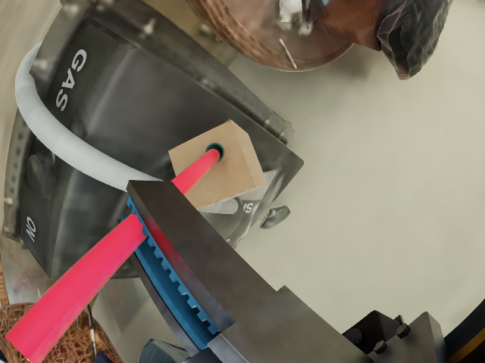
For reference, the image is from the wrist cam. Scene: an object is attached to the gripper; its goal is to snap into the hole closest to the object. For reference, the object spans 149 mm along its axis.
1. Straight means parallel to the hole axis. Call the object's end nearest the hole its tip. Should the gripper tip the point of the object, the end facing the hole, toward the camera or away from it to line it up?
Toward the camera
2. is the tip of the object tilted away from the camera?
yes
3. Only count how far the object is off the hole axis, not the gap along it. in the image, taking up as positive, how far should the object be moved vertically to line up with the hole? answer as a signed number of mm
+2.3 mm
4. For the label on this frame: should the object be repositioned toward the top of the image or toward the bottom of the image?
Top
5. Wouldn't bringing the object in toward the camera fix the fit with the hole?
No
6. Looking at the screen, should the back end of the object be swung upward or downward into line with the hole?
upward
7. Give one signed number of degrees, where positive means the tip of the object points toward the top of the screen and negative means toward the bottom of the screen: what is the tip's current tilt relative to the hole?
15
